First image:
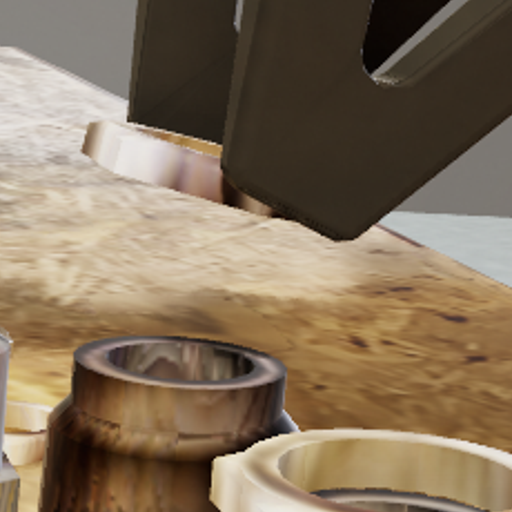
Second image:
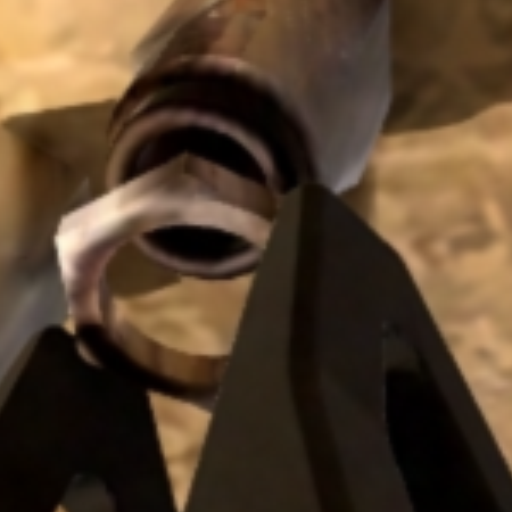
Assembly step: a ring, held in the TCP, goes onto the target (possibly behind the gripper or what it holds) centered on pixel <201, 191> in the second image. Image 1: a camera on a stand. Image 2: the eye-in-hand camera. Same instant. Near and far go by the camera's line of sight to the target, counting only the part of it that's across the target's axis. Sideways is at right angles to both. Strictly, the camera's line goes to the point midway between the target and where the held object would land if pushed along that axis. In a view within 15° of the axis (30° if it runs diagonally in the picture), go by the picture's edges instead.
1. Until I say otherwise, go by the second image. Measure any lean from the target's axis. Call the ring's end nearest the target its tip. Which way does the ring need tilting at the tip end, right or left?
Right
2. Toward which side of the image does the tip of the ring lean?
Left
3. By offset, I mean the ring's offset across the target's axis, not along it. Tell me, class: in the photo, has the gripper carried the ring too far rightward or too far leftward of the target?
It has carried it too far rightward.
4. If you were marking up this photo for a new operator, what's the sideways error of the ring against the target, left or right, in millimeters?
Right, 4.5 mm
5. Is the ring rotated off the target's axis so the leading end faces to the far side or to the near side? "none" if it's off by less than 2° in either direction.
Near side
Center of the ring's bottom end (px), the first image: [216, 191]
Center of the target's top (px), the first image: [180, 360]
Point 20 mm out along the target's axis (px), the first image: [197, 161]
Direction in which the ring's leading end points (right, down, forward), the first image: [-0.27, 0.96, 0.07]
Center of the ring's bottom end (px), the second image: [204, 280]
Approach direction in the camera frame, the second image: [0.23, -0.53, 0.81]
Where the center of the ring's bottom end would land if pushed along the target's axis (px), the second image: [245, 203]
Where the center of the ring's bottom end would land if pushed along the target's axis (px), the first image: [202, 352]
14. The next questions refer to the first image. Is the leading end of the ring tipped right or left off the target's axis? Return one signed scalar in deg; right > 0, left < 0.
-10
